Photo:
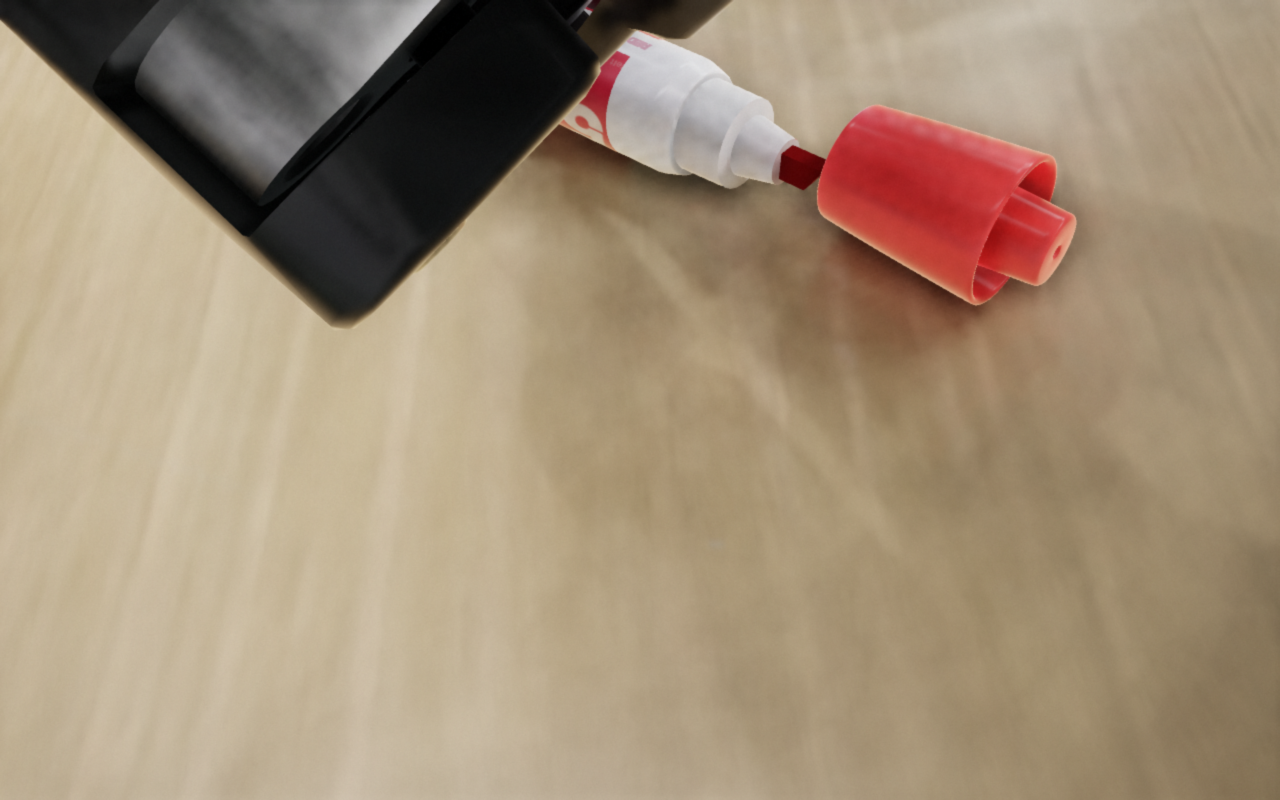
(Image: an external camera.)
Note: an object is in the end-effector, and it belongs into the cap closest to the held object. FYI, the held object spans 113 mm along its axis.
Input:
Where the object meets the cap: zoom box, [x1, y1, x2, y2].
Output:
[660, 50, 940, 330]
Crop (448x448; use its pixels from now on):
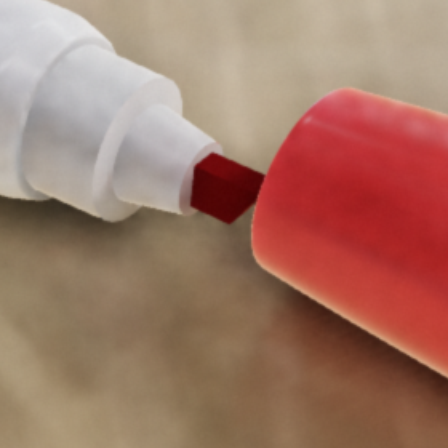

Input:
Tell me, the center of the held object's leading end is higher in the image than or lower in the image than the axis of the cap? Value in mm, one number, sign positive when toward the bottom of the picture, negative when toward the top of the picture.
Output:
3

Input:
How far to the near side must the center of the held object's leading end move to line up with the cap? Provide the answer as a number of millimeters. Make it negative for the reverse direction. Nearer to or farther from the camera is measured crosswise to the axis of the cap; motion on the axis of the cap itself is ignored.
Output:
0

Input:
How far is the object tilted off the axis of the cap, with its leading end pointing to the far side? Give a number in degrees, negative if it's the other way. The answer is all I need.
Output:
1

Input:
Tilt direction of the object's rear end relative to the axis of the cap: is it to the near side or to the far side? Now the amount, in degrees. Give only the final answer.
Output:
1° to the near side

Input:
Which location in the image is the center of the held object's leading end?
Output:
[268, 200]

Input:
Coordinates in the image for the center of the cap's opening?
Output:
[308, 180]

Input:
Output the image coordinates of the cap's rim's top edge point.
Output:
[348, 96]

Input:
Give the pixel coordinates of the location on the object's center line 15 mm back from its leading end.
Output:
[119, 134]

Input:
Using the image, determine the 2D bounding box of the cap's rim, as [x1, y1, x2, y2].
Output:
[258, 95, 358, 260]

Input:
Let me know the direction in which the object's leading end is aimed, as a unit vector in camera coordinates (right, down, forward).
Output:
[0.76, 0.47, -0.44]

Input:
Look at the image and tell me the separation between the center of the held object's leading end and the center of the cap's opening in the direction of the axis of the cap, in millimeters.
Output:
3

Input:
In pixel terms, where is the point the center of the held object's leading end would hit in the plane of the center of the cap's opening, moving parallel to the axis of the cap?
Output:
[295, 213]

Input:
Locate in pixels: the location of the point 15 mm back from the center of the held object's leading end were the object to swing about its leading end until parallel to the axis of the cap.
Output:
[121, 135]
